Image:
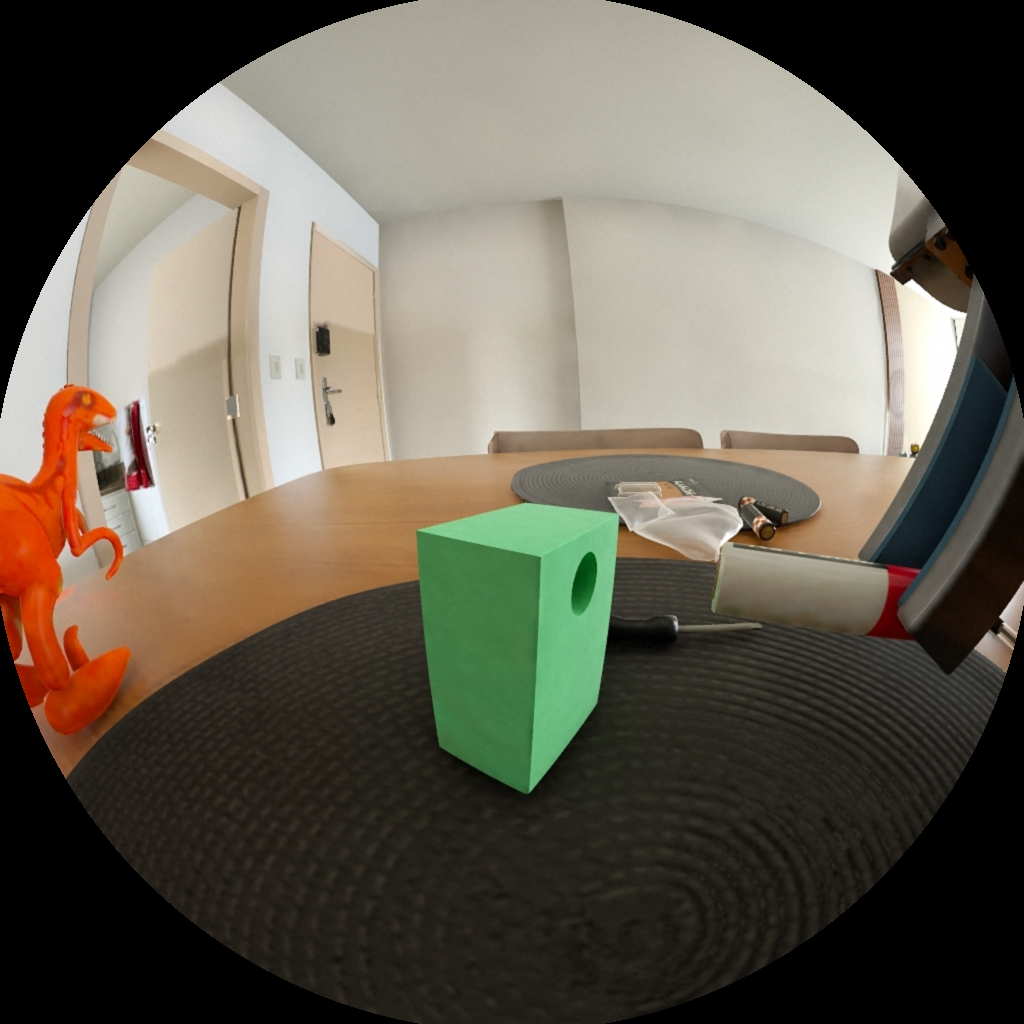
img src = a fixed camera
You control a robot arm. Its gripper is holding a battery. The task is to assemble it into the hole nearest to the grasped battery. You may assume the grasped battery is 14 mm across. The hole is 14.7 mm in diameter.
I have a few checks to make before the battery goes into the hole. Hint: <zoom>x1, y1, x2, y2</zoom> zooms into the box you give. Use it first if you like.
<zoom>484, 240, 1024, 780</zoom>
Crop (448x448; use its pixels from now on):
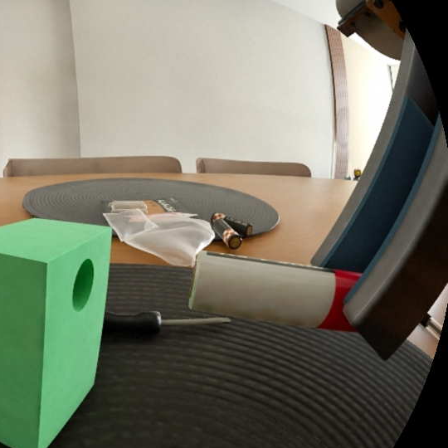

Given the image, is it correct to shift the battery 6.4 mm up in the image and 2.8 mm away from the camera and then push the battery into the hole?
No. That move goes the wrong way. Shift the battery 6.4 mm down in the image and 2.8 mm away from the camera. Then guide it straight in.
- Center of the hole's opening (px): (83, 285)
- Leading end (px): (192, 279)
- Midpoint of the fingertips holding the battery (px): (349, 304)
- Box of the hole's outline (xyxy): [72, 258, 93, 312]
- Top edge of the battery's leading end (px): (196, 249)
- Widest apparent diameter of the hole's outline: 55 px
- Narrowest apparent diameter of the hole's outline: 18 px
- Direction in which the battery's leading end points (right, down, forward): [-0.83, -0.12, 0.54]
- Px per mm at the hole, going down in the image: 3.7
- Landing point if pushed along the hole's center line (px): (85, 261)
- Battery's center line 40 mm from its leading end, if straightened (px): (337, 299)
